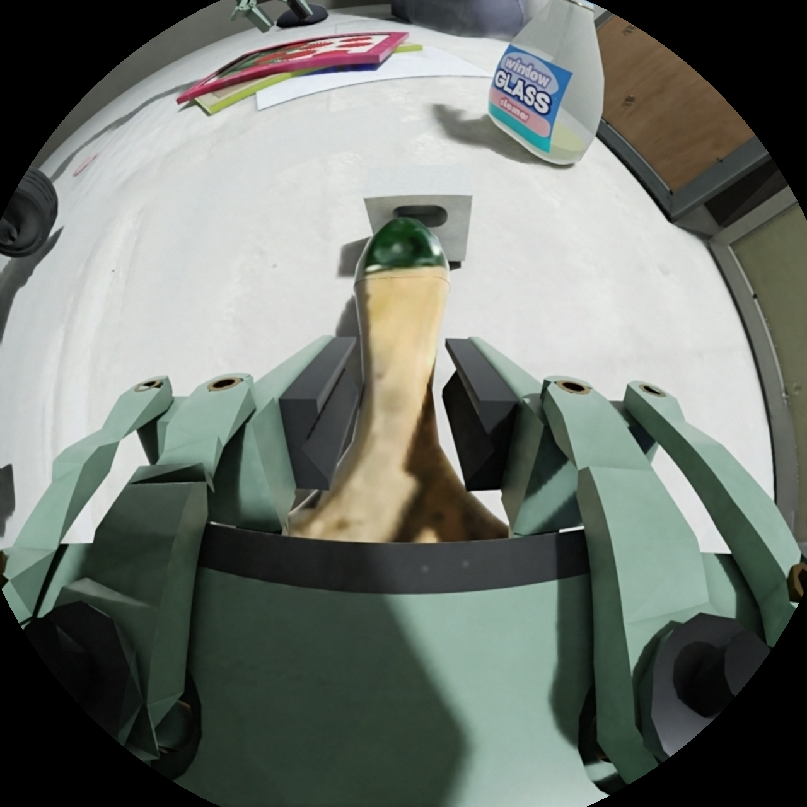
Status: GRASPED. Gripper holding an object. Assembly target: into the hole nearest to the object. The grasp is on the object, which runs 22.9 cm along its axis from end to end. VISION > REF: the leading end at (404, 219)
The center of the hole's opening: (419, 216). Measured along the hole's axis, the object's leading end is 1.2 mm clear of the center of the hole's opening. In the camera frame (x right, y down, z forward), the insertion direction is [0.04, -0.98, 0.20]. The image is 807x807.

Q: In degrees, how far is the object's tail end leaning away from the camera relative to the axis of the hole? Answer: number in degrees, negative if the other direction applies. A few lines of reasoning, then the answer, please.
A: If it were straight, the object would be seen about 44° from end-on
It's seen about 41° from end-on
Its tail end leans 44 - 41 = 3° closer to the camera, so its leading end points farther from the camera
Answer: -3
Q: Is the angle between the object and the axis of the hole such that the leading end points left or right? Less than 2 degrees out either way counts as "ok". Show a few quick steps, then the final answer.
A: Leading end at (404, 219)
50 mm back along its center line: (400, 307)
If it were straight, that would be at (399, 311)
The difference has a component of 1.3 px right
At about 2.67 px/mm, that's 1.3 / 2.67 = 0.5 mm
Its tail end leans asin(0.5 / 50) = 1° that way, so its leading end points left
Answer: ok
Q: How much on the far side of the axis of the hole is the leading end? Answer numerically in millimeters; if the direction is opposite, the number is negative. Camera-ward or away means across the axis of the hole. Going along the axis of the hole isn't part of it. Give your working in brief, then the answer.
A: Leading end at (404, 219), hole at (419, 216)
Gap along the axis ≈ 1.2 mm
Pushed straight in, it lands at (404, 218)
Its miss has a component of 2.2 px farther from the camera
Scale that way ≈ 1.49 px/mm
Offset = 2.2 / 1.49 = 1.5 mm
Answer: 1.5
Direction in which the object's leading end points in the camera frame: [0.03, -0.97, 0.26]
